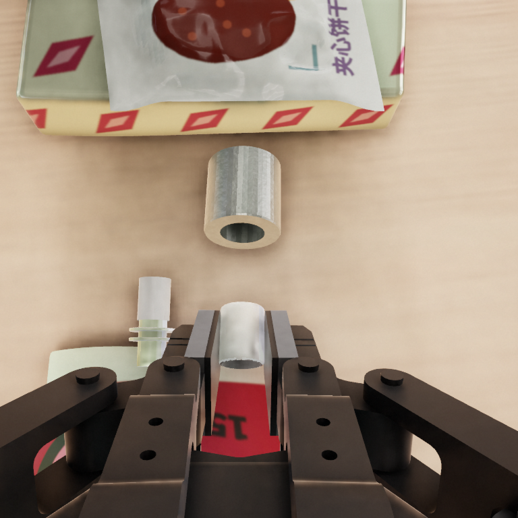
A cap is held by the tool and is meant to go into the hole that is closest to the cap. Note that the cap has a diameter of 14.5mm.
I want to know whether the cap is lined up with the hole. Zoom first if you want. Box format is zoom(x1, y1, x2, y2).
zoom(120, 170, 370, 420)
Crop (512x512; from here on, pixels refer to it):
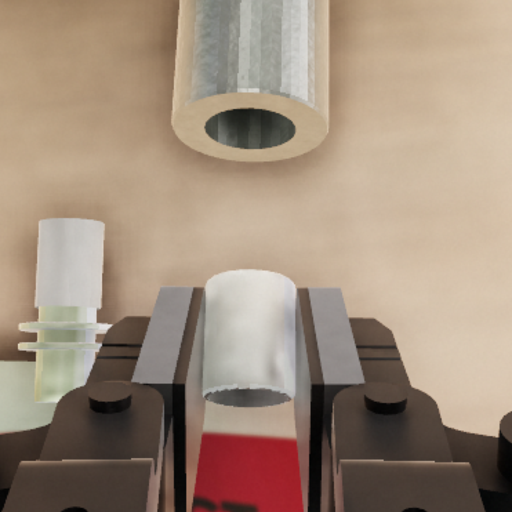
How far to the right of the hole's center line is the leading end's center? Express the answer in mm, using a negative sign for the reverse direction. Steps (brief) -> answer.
Leading end at (250, 282), hole at (250, 129)
Gap along the axis ≈ 26.6 mm
Pushed straight in, it lands at (255, 134)
Its miss has a component of 4.9 px to the right
Scale that way ≈ 5.87 px/mm
Offset = 4.9 / 5.87 = 0.8 mm
So: 0.8
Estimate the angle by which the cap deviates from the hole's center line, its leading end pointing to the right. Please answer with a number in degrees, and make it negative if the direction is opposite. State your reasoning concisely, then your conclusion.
Leading end at (250, 282)
10 mm back along its center line: (249, 343)
If it were straight, that would be at (248, 343)
The difference has a component of 0.6 px to the right
At about 6.38 px/mm, that's 0.6 / 6.38 = 0.1 mm
Its rear end leans asin(0.1 / 10) = 1° that way, so its leading end points to the left
So: -1
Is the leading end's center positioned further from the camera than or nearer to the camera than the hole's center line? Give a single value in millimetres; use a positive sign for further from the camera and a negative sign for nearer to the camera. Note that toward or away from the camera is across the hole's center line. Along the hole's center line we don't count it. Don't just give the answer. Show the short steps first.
Leading end at (250, 282), hole at (250, 129)
Gap along the axis ≈ 26.6 mm
Pushed straight in, it lands at (255, 134)
Its miss has a component of 5.1 px further from the camera
Scale that way ≈ 2.62 px/mm
Offset = 5.1 / 2.62 = 1.9 mm
So: 1.9
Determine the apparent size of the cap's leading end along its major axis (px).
91 px
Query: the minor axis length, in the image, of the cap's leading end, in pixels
30 px
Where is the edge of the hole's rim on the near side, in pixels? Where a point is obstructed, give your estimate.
(250, 108)
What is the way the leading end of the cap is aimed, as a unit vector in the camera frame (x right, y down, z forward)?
[0.01, -0.91, 0.42]
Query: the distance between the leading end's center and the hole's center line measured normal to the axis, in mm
2.1 mm
